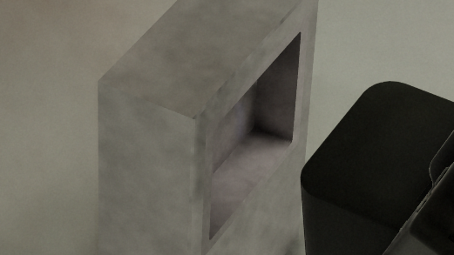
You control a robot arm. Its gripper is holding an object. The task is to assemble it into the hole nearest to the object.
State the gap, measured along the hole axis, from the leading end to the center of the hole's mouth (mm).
27 mm

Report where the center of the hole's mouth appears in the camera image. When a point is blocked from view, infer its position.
[255, 135]

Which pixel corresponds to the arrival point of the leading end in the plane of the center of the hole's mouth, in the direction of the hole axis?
[251, 142]

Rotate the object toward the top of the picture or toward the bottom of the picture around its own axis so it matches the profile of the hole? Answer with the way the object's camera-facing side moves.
Up

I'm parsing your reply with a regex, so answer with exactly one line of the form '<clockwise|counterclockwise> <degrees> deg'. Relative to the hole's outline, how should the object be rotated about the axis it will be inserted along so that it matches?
clockwise 7 deg

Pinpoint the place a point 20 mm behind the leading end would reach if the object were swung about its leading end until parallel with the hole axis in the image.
[403, 203]

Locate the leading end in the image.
[336, 176]

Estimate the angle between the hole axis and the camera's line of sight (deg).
70°

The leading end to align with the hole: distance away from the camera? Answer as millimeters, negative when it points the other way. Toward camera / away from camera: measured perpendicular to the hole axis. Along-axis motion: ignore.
1

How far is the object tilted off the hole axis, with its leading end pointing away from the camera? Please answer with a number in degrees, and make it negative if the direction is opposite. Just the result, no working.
5

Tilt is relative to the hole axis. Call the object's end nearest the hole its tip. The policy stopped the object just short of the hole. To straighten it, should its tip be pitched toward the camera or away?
Its tip should be pitched toward the camera.

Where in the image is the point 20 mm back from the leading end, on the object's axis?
[400, 202]

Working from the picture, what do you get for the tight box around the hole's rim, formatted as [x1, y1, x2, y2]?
[208, 29, 301, 242]
